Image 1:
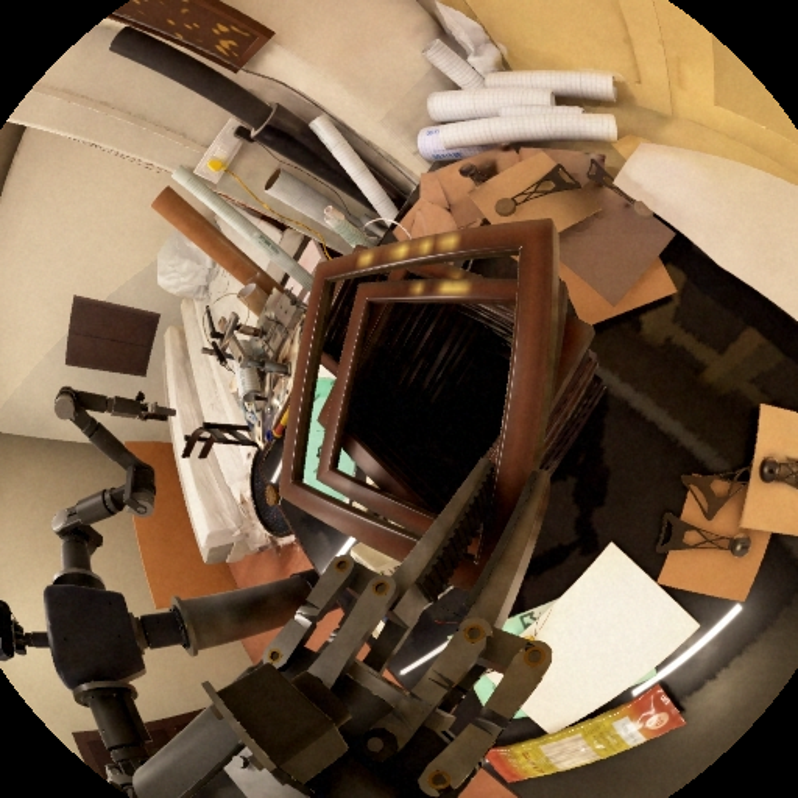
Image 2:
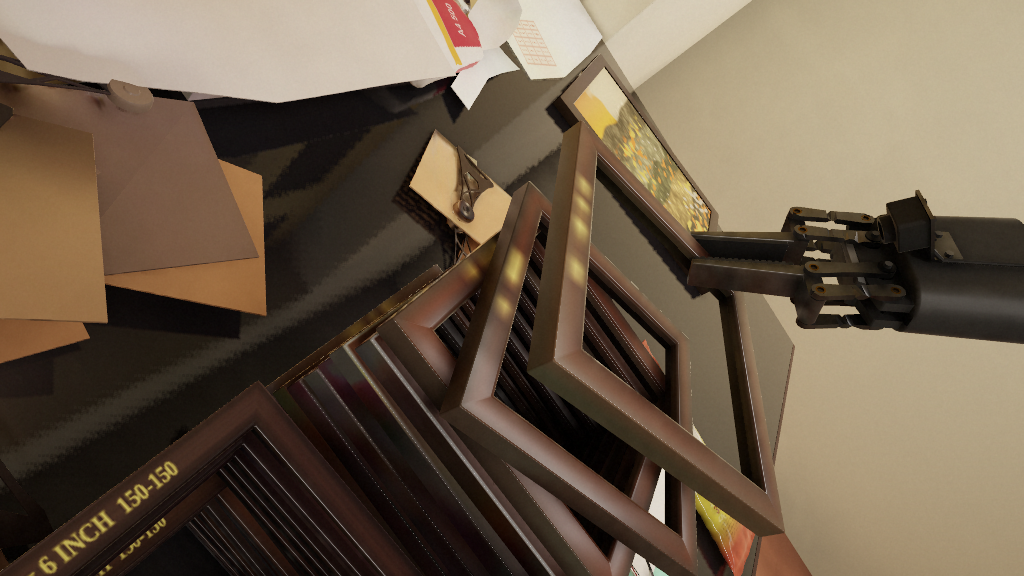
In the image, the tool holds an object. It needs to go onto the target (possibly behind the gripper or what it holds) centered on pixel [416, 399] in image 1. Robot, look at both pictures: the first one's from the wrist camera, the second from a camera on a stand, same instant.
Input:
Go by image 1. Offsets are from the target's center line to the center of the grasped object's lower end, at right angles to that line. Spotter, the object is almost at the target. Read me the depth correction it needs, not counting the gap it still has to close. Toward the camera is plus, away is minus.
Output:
-10.8 mm

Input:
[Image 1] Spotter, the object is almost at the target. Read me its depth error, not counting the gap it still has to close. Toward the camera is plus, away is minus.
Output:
+10.8 mm

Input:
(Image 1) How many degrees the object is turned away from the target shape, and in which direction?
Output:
4° counterclockwise

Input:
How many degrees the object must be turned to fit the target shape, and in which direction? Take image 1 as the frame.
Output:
4° clockwise

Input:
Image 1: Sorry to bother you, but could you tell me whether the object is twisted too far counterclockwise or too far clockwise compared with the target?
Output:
Counterclockwise

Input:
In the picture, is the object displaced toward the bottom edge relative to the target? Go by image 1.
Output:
No

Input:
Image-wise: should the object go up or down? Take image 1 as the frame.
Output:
Down
